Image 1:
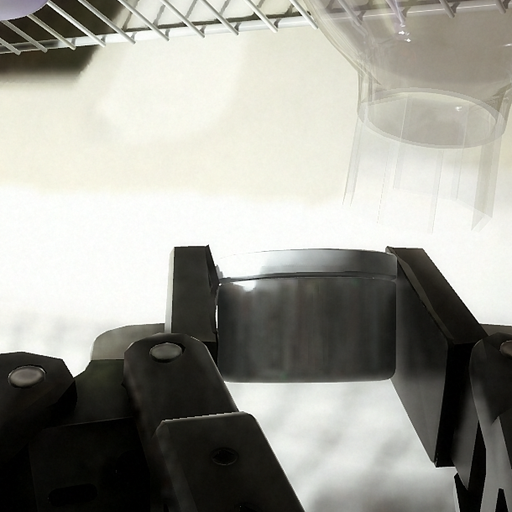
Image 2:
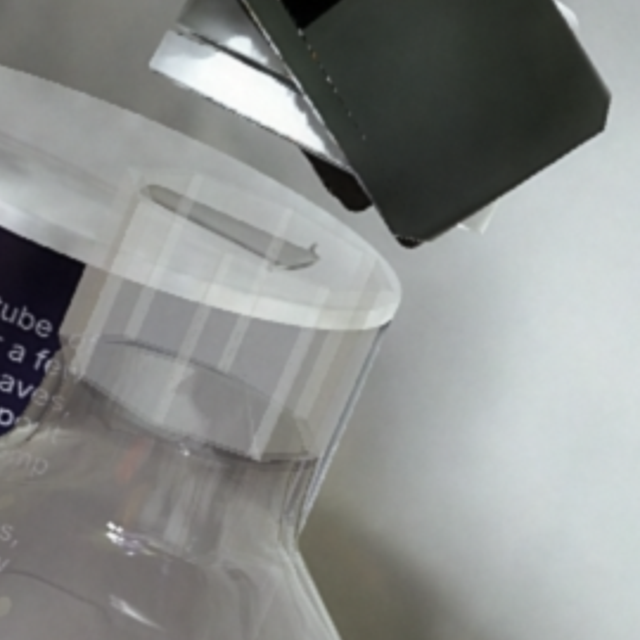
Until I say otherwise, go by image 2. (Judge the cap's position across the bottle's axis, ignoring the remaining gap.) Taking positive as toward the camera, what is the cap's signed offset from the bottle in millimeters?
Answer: +17.3 mm
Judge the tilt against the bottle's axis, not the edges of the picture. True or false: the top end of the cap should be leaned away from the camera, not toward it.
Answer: False
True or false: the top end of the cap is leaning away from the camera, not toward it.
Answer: True
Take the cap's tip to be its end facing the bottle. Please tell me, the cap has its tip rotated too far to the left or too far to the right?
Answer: Too far to the left.
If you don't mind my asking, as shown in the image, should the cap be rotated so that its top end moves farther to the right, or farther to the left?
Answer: Its top end should move 3.7° farther to the left.
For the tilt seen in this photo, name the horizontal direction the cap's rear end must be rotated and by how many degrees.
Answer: Left, 3.7°
